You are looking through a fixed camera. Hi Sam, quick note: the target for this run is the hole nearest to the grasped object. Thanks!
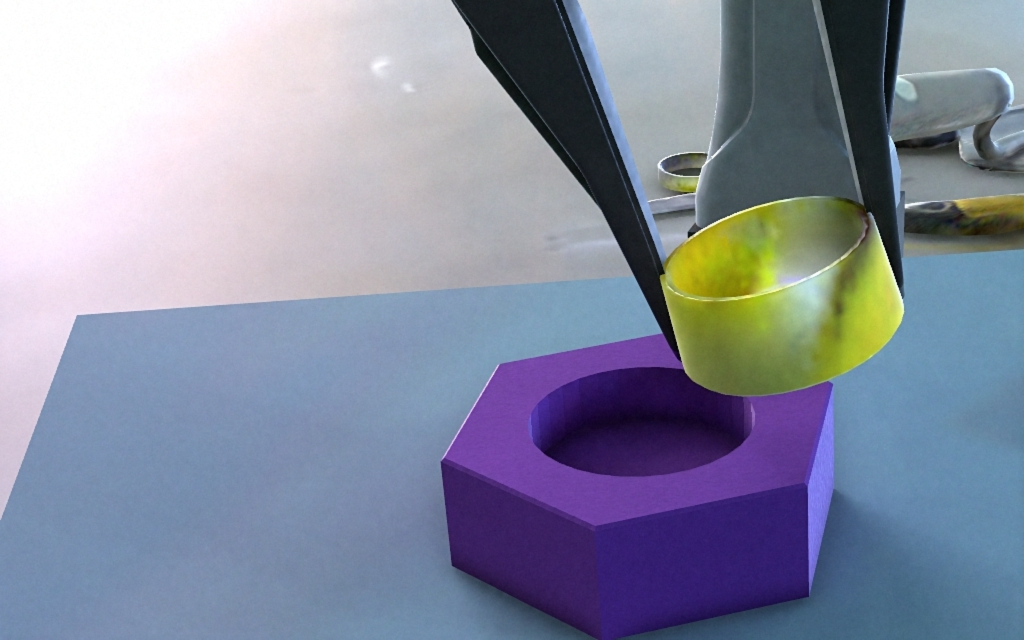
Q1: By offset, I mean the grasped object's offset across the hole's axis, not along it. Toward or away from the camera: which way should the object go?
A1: Away from the camera

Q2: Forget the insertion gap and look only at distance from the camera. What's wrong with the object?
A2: Too close to the camera.

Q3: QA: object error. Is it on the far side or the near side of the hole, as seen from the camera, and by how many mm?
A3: Near side, 1 mm

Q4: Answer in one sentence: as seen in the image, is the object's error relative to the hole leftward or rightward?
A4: Its error is rightward.

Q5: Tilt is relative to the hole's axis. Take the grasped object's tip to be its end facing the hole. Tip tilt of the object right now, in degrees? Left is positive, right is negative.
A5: -14.4°

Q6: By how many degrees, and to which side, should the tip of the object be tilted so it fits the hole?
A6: 14.4° to the left
